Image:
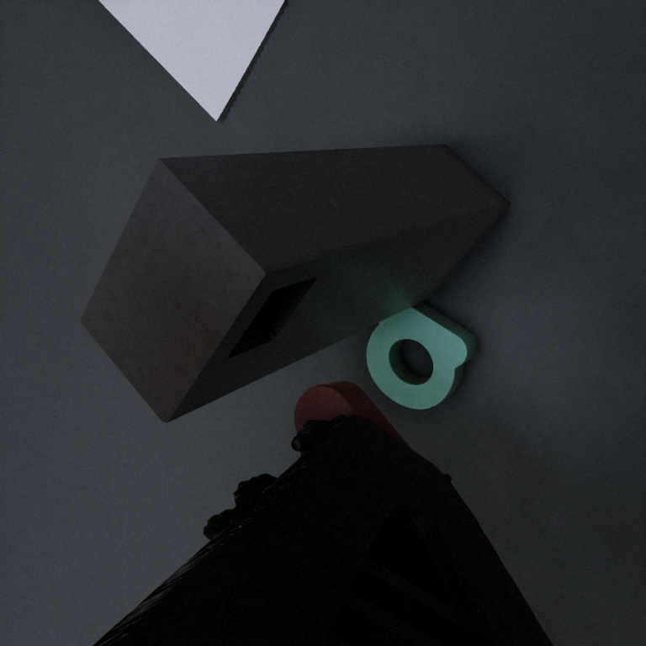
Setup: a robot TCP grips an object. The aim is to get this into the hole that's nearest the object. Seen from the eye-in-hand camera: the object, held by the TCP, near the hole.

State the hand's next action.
Tilt the object's tail end 4.0° right and 5.9° farther from the camera, pivoting on its leading end. Roll it 9.5° counterclockwise, as seen from its tail end. Move the object 3 mm right. Then guide it straight in.
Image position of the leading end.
(314, 391)
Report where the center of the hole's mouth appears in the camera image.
(272, 317)
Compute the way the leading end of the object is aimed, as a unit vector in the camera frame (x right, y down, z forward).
[-0.60, -0.72, 0.35]
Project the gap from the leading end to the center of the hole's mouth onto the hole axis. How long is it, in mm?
12 mm
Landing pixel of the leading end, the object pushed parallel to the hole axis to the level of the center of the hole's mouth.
(258, 330)
